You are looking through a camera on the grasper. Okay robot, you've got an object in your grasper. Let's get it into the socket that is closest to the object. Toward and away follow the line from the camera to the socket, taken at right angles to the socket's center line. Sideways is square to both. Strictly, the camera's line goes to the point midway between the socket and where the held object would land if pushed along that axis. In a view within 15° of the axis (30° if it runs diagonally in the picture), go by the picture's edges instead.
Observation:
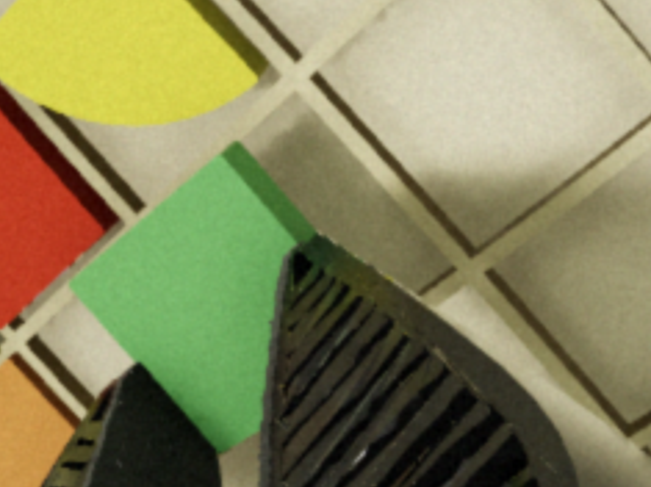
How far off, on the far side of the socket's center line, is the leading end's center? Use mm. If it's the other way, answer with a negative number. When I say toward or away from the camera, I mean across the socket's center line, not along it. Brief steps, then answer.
Leading end at (234, 296), socket at (295, 248)
Gap along the axis ≈ 12.3 mm
Pushed straight in, it lands at (273, 251)
Its miss has a component of 16.8 px farther from the camera
Scale that way ≈ 7.08 px/mm
Offset = 16.8 / 7.08 = 2.4 mm
=> 2.4

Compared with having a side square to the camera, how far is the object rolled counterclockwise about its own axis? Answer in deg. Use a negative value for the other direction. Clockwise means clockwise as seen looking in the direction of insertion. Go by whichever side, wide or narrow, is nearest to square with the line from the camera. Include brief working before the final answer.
Across its leading end, its midline runs from (157, 206) to (311, 384)
Square to the camera, that would run from (144, 220) to (326, 371)
So it's rolled about 11° clockwise
=> -11
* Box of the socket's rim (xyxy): [145, 88, 459, 388]
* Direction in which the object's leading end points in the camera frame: [0.34, -0.33, 0.88]
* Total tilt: 1°
